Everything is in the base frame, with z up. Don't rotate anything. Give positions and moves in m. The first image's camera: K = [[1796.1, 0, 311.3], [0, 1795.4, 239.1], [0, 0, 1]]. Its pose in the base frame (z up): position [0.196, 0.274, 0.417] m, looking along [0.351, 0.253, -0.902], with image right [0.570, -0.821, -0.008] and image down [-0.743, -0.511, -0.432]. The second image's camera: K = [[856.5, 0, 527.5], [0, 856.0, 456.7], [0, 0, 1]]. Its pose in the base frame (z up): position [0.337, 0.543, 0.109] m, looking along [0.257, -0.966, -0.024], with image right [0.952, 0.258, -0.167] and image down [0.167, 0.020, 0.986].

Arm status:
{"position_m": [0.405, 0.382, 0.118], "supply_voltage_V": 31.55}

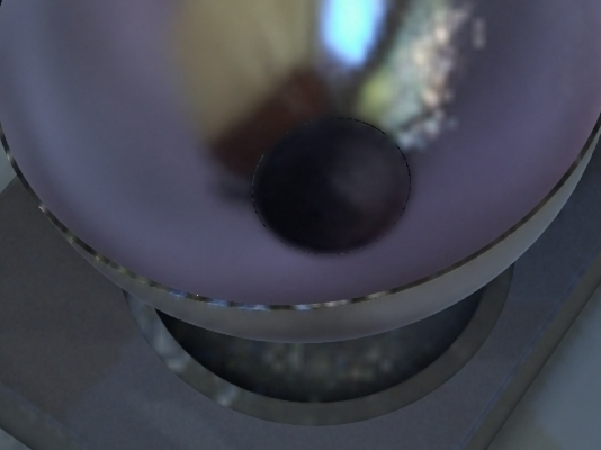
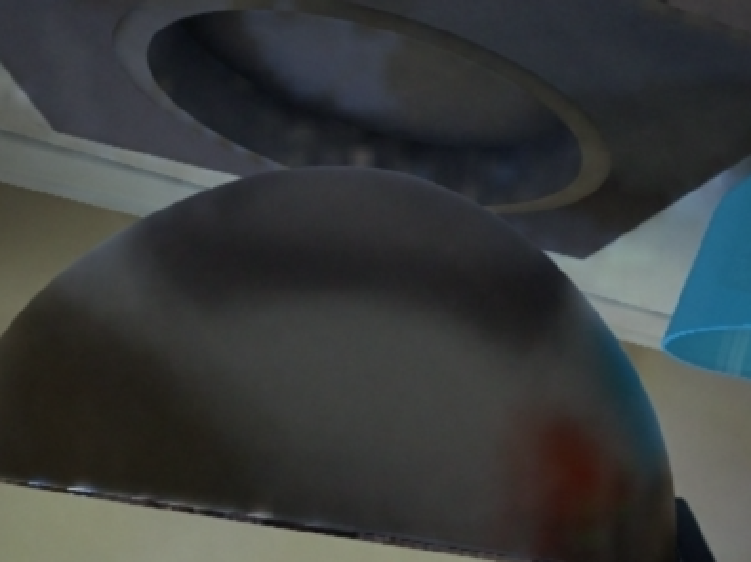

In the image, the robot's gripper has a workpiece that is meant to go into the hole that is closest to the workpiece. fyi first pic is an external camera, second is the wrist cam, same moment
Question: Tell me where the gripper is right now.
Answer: [0.405, 0.382, 0.118]

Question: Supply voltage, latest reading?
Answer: 31.55 V

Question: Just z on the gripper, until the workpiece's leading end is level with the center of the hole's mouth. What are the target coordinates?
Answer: [0.405, 0.382, 0.104]

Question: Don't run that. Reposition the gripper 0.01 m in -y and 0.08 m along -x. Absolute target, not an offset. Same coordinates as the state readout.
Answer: [0.325, 0.372, 0.118]
